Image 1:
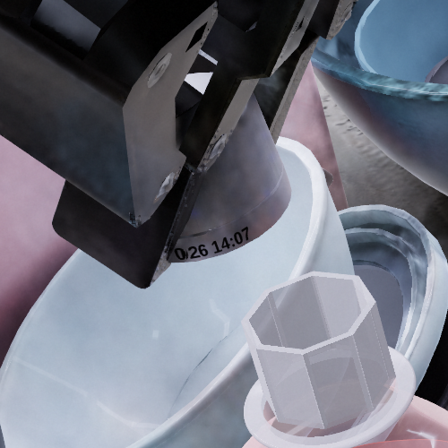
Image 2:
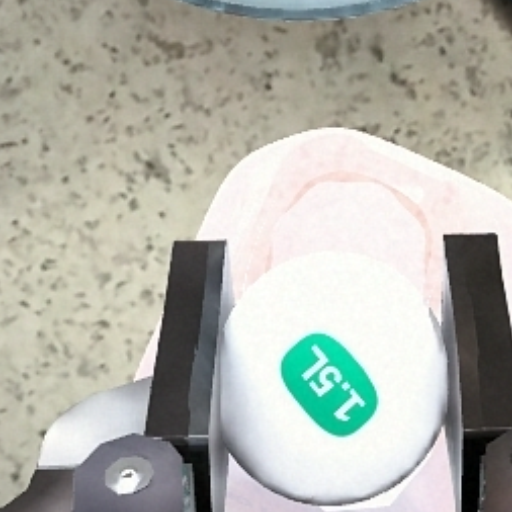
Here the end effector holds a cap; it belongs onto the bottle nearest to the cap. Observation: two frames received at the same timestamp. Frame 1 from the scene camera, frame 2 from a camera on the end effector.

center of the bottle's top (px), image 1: (307, 311)
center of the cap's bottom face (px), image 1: (209, 213)
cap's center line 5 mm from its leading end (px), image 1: (201, 190)
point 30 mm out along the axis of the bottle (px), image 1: (269, 178)
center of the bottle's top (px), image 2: (351, 431)
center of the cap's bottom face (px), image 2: (333, 364)
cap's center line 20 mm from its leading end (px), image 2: (330, 385)
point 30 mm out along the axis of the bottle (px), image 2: (352, 481)
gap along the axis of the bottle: 22 mm
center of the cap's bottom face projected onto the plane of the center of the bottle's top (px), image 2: (335, 340)
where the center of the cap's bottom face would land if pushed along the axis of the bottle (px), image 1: (238, 308)
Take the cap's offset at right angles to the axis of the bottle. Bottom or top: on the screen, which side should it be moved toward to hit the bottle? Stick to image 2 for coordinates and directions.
bottom
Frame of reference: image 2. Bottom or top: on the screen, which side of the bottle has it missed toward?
top
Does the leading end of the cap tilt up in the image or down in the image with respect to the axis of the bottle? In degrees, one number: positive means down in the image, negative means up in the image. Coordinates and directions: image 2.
2
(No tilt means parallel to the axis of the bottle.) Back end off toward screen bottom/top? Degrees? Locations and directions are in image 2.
Toward screen top, 2°
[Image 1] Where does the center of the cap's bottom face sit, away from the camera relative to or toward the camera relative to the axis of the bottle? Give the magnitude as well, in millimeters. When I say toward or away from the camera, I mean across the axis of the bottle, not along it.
away, 7 mm
